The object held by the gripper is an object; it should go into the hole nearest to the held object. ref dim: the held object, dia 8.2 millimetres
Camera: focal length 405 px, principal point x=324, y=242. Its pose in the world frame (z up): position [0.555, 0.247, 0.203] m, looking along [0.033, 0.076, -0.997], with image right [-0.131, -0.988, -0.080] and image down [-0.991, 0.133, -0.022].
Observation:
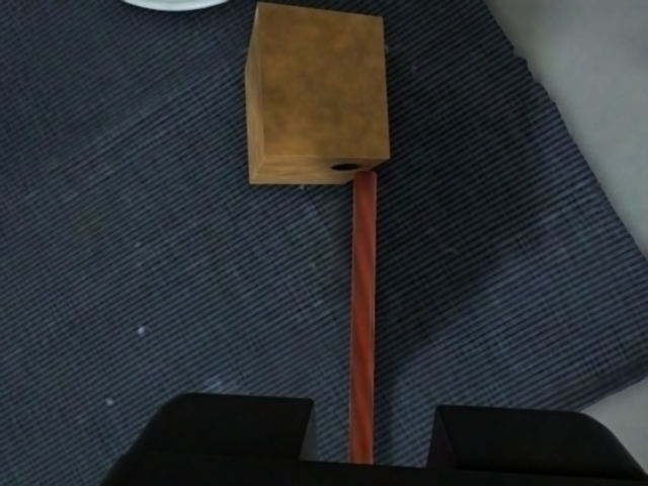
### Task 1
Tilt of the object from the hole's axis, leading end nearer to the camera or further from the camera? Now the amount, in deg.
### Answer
further, 5°

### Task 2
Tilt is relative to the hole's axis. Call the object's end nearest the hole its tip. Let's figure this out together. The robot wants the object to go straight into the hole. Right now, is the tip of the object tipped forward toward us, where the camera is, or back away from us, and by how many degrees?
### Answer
Back away from us, 5 degrees.

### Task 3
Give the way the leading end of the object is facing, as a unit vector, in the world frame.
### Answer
[0.99, -0.15, -0.08]

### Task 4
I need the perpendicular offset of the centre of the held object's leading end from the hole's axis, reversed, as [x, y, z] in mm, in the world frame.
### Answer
[0.6, 6.9, 0.6]

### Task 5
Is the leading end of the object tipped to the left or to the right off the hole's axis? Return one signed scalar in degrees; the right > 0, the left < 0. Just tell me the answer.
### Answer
+4

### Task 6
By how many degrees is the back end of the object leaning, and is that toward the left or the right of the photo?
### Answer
4°, toward the left.

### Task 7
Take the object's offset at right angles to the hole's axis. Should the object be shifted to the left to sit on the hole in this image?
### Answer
Yes

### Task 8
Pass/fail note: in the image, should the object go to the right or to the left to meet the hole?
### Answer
To the left

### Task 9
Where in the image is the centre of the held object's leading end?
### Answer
x=365, y=173

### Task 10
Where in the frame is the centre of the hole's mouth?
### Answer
x=346, y=167

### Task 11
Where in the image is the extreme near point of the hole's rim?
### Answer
x=345, y=164

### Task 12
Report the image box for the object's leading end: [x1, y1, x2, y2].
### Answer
[354, 170, 376, 176]

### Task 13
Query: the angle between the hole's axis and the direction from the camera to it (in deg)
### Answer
78°

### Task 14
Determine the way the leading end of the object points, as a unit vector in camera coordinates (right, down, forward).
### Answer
[0.03, -0.99, 0.10]

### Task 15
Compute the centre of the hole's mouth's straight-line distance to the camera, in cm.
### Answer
15.3 cm

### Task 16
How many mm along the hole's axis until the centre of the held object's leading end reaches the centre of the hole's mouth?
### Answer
2.7 mm

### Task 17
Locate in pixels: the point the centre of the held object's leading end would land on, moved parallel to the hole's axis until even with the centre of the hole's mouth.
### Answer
x=364, y=166

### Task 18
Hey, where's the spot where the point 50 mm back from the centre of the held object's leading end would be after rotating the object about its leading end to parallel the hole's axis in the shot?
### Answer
x=372, y=308
